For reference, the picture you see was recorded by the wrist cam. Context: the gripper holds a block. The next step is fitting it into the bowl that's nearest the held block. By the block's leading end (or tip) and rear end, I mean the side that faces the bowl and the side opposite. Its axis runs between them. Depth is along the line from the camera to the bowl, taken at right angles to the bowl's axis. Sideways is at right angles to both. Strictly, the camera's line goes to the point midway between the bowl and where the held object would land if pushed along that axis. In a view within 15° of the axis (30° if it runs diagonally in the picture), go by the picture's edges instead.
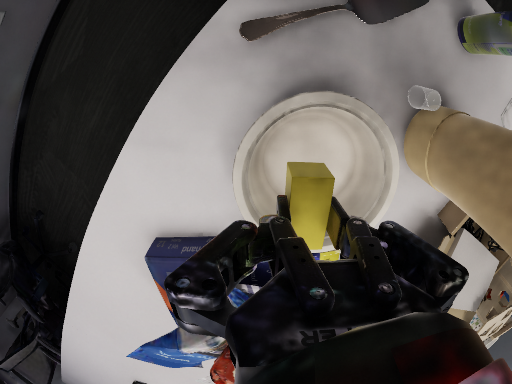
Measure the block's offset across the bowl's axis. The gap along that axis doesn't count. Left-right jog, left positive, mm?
-19 mm
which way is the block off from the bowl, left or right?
left
